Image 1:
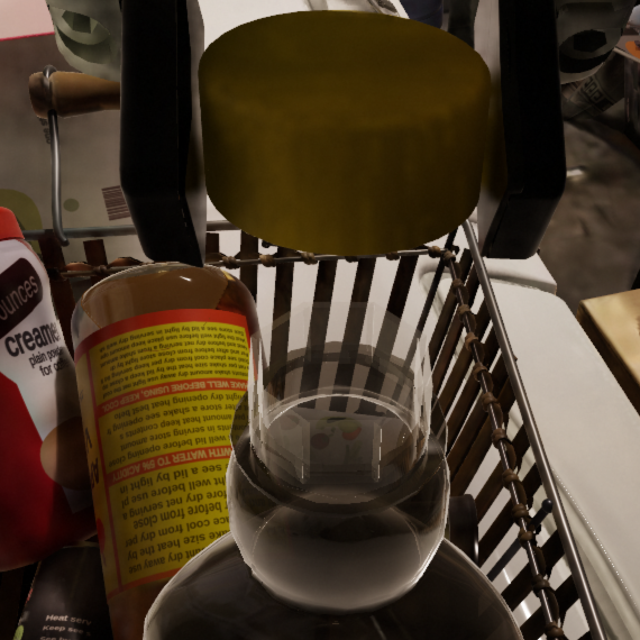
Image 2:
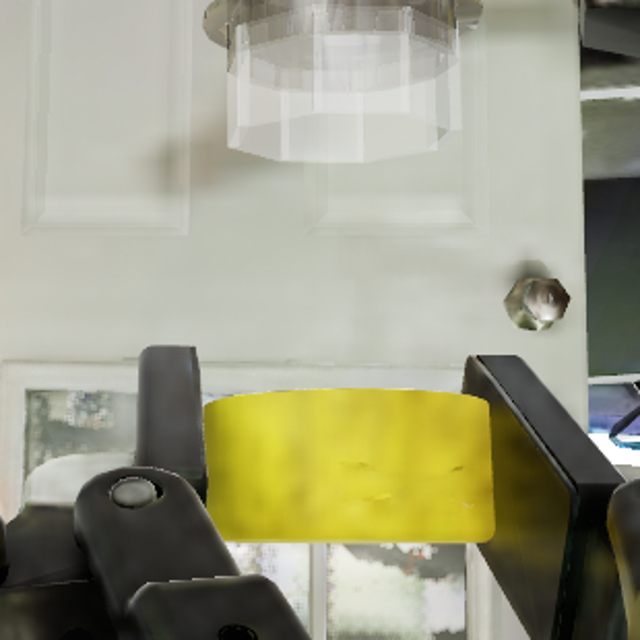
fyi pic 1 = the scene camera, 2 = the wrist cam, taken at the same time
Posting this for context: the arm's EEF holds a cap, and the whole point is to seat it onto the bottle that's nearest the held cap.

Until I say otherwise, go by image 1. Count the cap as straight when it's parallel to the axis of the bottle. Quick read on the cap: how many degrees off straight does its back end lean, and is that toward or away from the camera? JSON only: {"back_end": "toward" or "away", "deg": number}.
{"back_end": "away", "deg": 5}
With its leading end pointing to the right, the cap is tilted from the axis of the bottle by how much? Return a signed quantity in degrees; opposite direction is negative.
-1
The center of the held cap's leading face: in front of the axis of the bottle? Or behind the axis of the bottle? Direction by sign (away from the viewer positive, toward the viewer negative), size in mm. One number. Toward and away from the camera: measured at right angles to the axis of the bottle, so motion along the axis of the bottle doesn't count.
-1.6
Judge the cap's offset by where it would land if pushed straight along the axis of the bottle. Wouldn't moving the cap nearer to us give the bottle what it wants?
No
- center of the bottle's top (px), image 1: [340, 359]
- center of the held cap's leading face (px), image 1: [344, 182]
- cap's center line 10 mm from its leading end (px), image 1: [345, 108]
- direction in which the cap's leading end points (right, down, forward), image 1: [-0.06, 0.77, 0.63]
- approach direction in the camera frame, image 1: [-0.06, 0.72, 0.70]
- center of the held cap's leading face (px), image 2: [343, 405]
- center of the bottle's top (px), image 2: [341, 139]
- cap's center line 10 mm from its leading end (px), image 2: [346, 489]
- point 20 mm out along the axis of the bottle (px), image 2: [342, 299]
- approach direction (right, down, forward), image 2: [0.02, -0.99, 0.15]
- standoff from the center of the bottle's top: 32.8 mm
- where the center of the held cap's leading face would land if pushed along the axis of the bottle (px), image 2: [342, 142]
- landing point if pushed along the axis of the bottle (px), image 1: [343, 367]
